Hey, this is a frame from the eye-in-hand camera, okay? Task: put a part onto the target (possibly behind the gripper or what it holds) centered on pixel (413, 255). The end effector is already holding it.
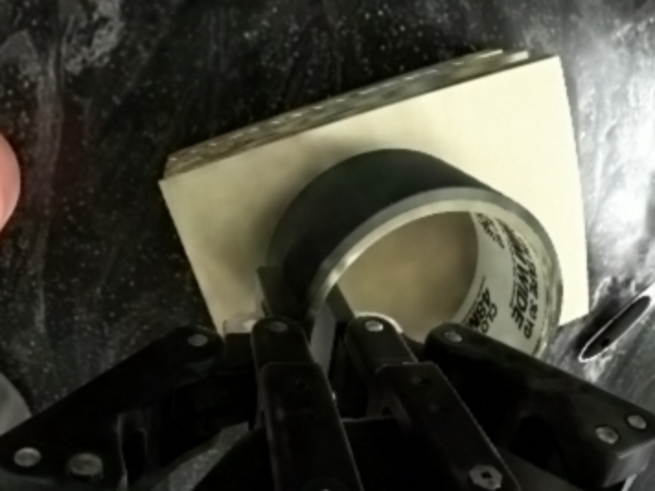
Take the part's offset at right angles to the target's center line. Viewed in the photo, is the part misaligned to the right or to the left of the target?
Left
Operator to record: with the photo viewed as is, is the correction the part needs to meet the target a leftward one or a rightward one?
Rightward
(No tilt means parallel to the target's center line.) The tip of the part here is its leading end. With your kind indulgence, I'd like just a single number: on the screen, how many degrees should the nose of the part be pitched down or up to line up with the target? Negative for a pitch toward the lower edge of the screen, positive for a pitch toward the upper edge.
-2°
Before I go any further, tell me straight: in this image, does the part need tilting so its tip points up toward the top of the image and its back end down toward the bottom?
No
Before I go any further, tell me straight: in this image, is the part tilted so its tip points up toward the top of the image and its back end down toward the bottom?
Yes
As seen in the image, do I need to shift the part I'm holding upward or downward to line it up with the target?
upward
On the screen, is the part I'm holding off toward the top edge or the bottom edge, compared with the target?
bottom
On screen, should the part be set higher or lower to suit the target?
higher
